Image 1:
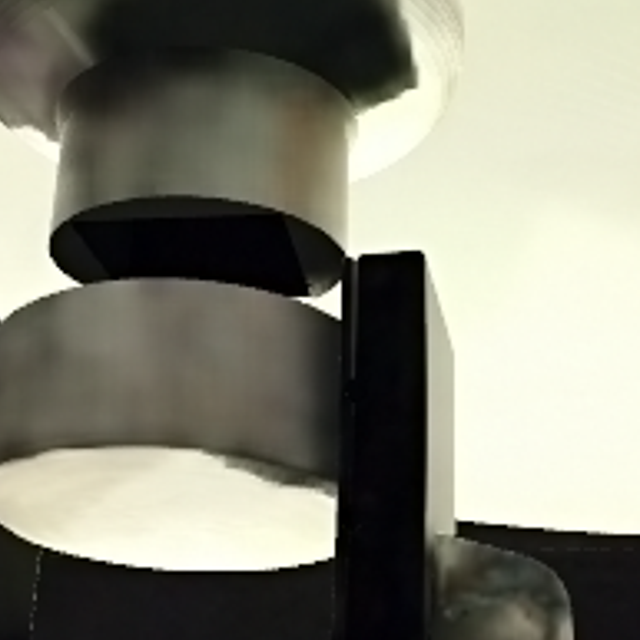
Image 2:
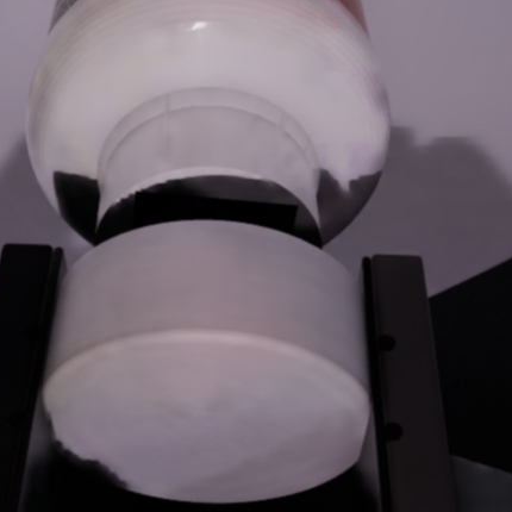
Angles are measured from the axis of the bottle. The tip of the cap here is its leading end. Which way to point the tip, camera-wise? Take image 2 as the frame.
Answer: Away from the camera.
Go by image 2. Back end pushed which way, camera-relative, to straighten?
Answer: Toward the camera.
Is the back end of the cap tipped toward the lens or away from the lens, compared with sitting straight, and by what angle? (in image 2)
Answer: Away from the lens, 6.0°
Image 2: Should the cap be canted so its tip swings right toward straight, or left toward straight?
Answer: Left
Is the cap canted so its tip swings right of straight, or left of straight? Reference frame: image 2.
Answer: Right
